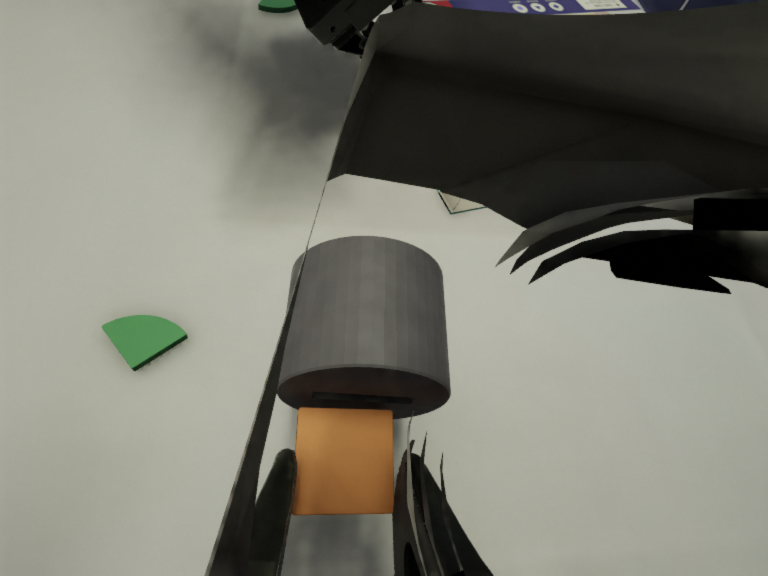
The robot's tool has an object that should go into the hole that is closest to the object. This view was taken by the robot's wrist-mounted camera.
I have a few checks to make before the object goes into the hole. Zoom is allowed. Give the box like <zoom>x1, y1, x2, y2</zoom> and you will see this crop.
<zoom>200, 346, 430, 576</zoom>
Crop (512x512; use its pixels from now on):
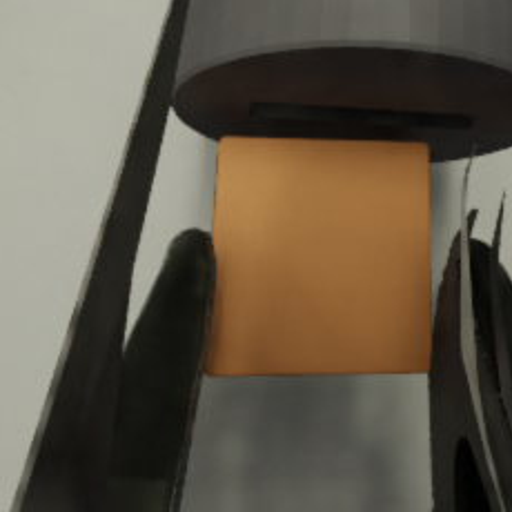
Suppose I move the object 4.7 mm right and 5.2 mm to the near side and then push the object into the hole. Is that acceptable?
No. Tilt the object's rear end 6° to the near side, pivoting on its leading end. Twist it 3° counterclockwise, as seen from its rear end. Then make that move, and push it straight in.
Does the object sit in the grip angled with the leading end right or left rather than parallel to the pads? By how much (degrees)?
left, 4°
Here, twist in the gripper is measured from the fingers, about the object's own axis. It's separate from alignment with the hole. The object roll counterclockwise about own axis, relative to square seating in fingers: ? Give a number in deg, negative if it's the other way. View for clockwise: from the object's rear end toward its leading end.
-2
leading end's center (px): (324, 141)
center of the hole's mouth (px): (364, 116)
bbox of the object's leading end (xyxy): [217, 135, 429, 147]
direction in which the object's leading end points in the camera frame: [-0.01, -0.91, 0.42]
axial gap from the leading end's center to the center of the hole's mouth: 1.8 mm
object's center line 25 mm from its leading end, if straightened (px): (312, 367)
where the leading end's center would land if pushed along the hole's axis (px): (325, 127)
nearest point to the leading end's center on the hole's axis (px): (363, 130)
